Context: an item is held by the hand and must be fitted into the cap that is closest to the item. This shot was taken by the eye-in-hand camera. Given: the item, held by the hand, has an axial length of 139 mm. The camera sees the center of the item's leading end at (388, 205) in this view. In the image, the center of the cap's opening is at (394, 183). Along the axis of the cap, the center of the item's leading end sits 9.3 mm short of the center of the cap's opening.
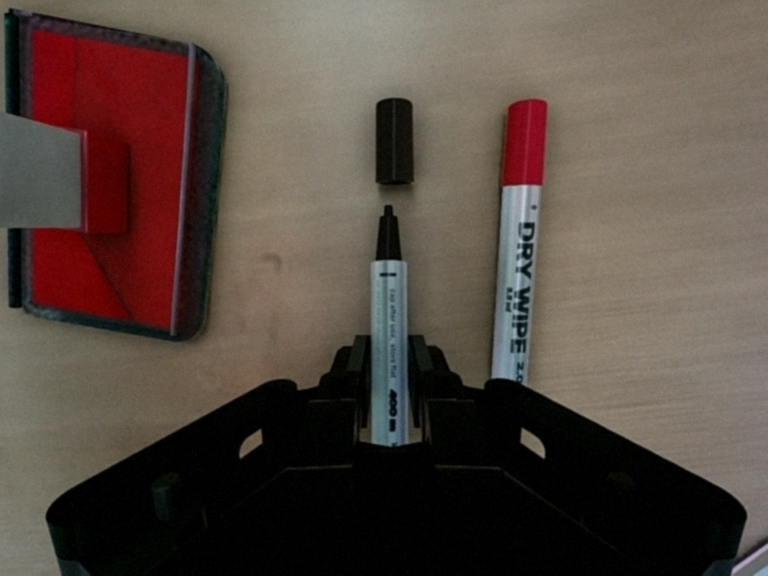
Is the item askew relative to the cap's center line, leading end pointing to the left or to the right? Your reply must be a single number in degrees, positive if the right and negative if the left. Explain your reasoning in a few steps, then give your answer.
Leading end at (388, 205)
50 mm back along its center line: (389, 320)
If it were straight, that would be at (389, 316)
The difference has a component of 0.5 px to the left
At about 2.24 px/mm, that's 0.5 / 2.24 = 0.2 mm
Its back end leans asin(0.2 / 50) = 0° that way
=> 0
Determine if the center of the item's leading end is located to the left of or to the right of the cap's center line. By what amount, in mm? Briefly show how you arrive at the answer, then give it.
Leading end at (388, 205), cap at (394, 183)
Gap along the axis ≈ 9.3 mm
Pushed straight in, it lands at (388, 183)
Its miss has a component of 6.7 px to the left
Scale that way ≈ 2.33 px/mm
Offset = 6.7 / 2.33 = 2.9 mm
=> left, 2.9 mm
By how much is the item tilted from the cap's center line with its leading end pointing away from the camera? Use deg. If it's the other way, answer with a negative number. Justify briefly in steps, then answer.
If it were straight, the item would be seen about 87° from end-on
It's seen about 74° from end-on
Its back end leans 87 - 74 = 13° nearer to the camera, so its leading end points further from the camera
=> +13
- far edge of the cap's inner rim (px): (394, 184)
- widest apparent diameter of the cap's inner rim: 33 px
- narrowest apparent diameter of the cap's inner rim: 4 px
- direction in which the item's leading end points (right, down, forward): [-0.01, -1.00, 0.05]
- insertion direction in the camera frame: [-0.02, -0.98, -0.18]
